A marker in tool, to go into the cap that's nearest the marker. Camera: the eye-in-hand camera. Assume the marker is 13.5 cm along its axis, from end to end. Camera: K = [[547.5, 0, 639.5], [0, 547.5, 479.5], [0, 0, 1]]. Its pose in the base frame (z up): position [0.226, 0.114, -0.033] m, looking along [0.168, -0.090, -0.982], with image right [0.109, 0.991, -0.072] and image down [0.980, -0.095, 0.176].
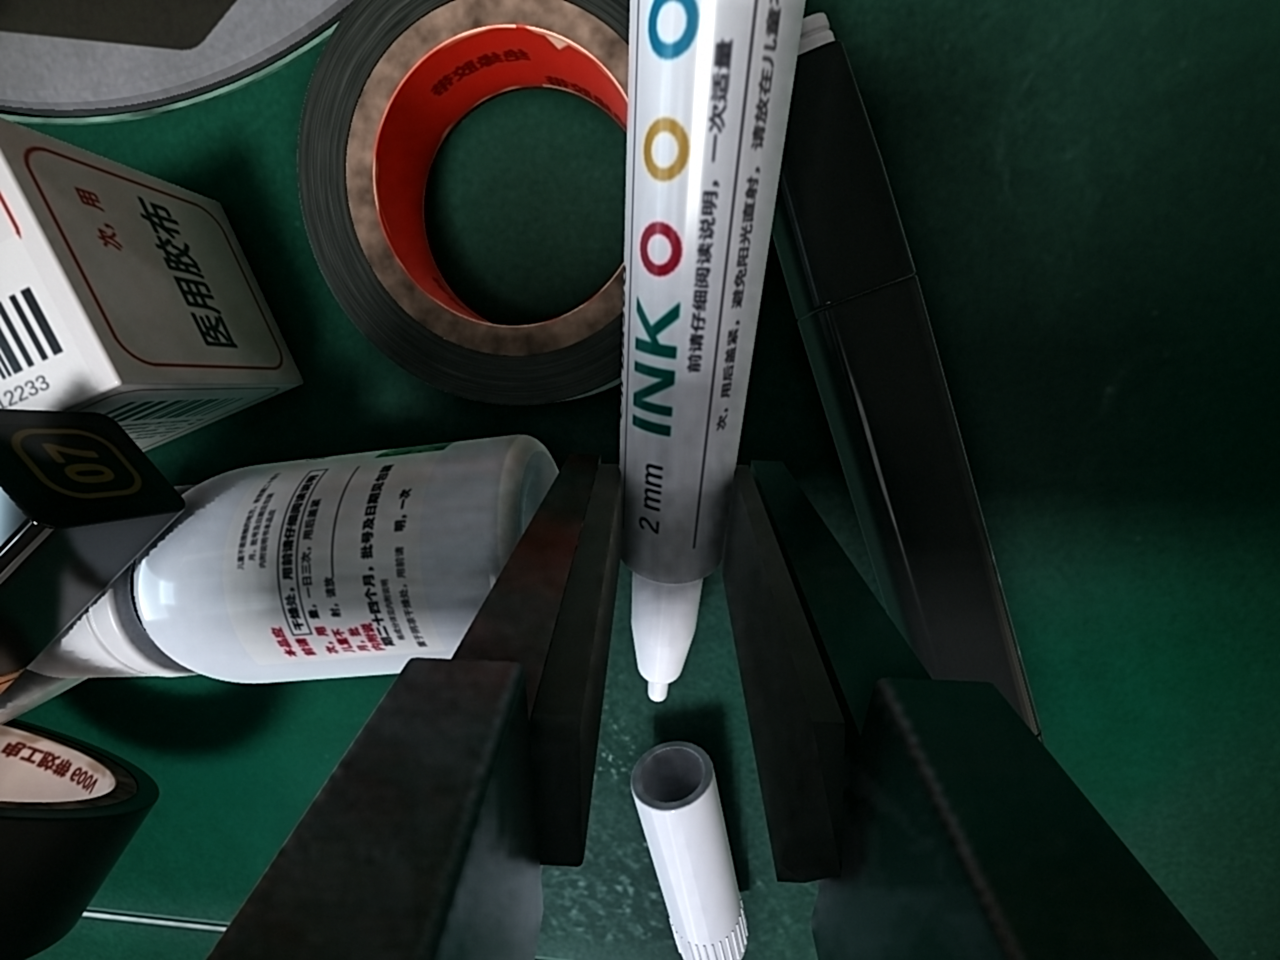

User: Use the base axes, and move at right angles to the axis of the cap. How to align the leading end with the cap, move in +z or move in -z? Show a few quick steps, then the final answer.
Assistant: Move right ≈ -0.8 mm, along [-0.12, 0.98, -0.18]
Move away from the camera ≈ -3.1 mm, along [-0.13, -0.20, -0.97]
z: -0.8 × -0.18 + -3.1 × -0.97 = 3.2 mm
So: +z

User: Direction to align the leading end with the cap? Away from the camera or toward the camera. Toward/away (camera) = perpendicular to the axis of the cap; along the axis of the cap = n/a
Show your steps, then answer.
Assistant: Leading end at (657, 697), cap at (671, 773)
Gap along the axis ≈ 13.6 mm
Pushed straight in, it lands at (672, 758)
Its miss has a component of 13.8 px away from the camera
Scale that way ≈ 4.51 px/mm
Offset = 13.8 / 4.51 = 3.1 mm
So: Toward

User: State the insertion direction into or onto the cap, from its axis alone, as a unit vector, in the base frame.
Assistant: [0.98, 0.09, -0.15]

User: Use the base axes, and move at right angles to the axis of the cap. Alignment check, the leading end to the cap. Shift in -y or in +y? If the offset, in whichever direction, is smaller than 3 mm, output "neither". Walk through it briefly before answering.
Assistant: Move right ≈ -0.8 mm, along [-0.12, 0.98, -0.18]
Move away from the camera ≈ -3.1 mm, along [-0.13, -0.20, -0.97]
y: -0.8 × 0.98 + -3.1 × -0.2 = -0.2 mm
So: neither

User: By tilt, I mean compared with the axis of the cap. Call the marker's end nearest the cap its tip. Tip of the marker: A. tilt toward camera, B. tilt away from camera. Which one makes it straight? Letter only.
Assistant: A

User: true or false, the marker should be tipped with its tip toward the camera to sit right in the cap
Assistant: true

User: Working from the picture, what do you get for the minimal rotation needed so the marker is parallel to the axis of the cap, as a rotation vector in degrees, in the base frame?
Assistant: [3, -12, 15]

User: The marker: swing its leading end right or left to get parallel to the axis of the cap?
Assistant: Right

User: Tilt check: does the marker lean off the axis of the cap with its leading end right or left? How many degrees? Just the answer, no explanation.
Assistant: Left, 12 degrees
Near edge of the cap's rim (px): (678, 800)
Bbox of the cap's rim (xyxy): [640, 748, 703, 801]
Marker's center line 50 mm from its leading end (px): (679, 438)
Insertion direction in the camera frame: [0.21, 0.93, 0.30]
